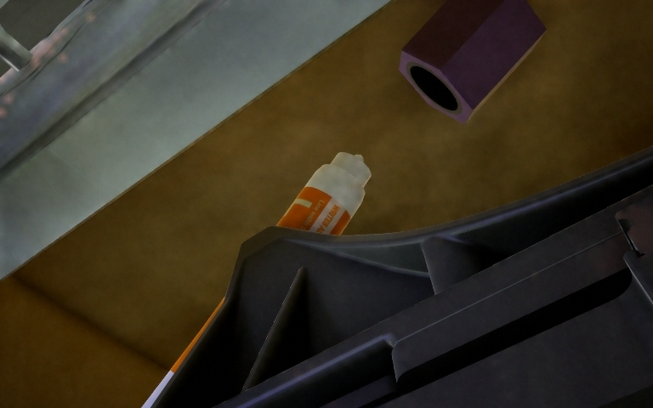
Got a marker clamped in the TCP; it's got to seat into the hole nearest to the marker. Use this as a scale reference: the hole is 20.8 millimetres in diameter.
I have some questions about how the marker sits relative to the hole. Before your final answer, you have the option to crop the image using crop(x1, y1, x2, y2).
crop(220, 0, 500, 280)
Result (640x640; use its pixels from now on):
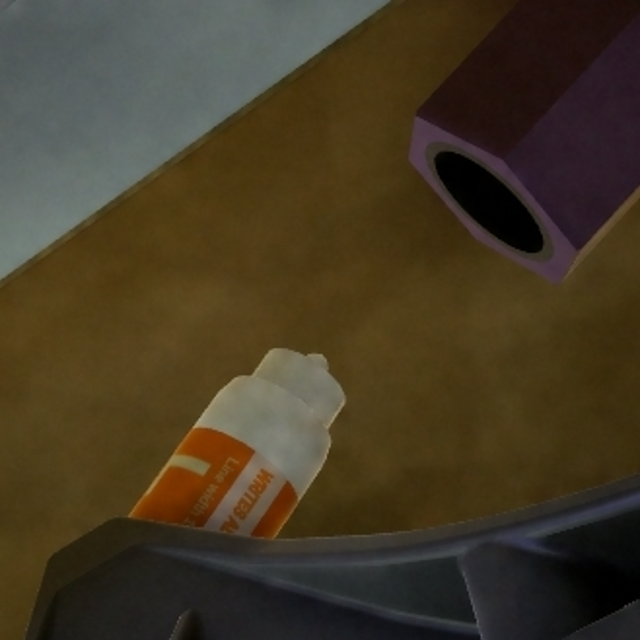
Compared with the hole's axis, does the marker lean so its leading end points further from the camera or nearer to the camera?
Further
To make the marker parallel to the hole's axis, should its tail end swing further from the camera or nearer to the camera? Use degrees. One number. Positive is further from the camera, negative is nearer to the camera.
+16
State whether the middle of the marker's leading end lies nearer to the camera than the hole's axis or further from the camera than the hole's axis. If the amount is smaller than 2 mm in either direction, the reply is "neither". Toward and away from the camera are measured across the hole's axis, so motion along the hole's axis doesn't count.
Nearer
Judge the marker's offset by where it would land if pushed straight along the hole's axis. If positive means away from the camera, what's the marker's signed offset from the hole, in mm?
-11 mm
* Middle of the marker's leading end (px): [321, 356]
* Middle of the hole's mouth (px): [488, 202]
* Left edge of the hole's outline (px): [436, 154]
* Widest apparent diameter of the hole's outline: 142 px
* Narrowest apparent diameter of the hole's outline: 46 px
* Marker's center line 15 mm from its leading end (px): [262, 440]
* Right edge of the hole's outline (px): [540, 251]
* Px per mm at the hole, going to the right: 6.8
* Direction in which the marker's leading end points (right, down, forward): [0.54, -0.77, 0.33]
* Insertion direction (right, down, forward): [0.68, -0.73, 0.06]
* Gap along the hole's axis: 35 mm
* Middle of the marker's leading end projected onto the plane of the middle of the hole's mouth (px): [492, 171]
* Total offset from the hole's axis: 11 mm
